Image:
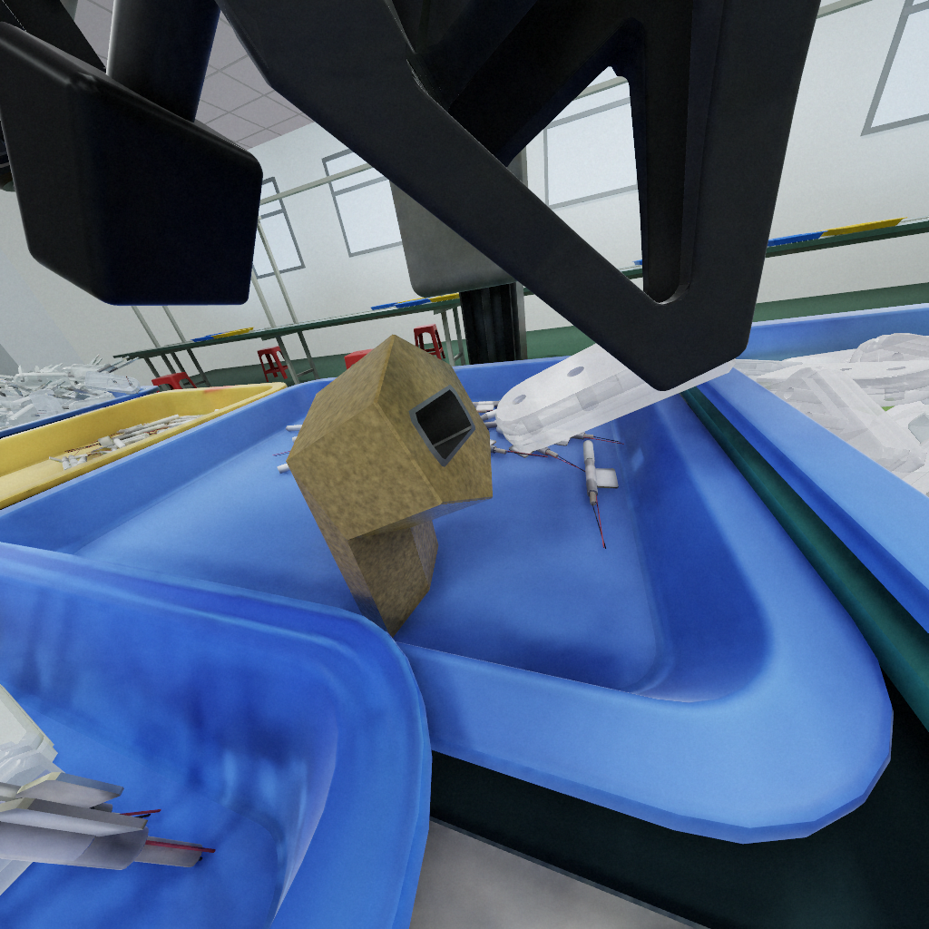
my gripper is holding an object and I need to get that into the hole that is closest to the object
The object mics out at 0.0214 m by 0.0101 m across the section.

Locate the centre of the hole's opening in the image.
(447, 421)
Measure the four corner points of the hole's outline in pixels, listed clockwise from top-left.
(413, 414), (451, 388), (473, 426), (443, 462)
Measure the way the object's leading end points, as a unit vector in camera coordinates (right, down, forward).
[-0.83, 0.36, 0.42]
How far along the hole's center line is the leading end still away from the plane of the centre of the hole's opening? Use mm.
8.3 mm
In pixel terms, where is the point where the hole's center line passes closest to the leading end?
(475, 406)
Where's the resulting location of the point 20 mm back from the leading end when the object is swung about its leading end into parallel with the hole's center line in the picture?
(574, 392)
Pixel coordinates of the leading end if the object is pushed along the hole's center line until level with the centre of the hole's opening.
(476, 439)
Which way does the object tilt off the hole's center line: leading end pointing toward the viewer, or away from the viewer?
Toward
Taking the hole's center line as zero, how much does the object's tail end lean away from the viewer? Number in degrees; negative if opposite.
4
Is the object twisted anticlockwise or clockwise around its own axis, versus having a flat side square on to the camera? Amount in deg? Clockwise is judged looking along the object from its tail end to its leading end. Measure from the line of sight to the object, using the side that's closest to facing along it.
Anticlockwise, 27°
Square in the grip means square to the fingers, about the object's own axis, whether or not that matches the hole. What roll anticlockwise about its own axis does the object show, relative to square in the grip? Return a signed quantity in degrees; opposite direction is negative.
13
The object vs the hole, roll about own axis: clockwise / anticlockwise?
Anticlockwise
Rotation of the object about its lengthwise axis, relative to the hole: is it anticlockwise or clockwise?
Anticlockwise
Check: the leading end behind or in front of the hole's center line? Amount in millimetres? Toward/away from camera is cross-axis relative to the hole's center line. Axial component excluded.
Behind, 10.7 mm
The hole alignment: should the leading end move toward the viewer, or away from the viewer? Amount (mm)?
Toward, 10.7 mm
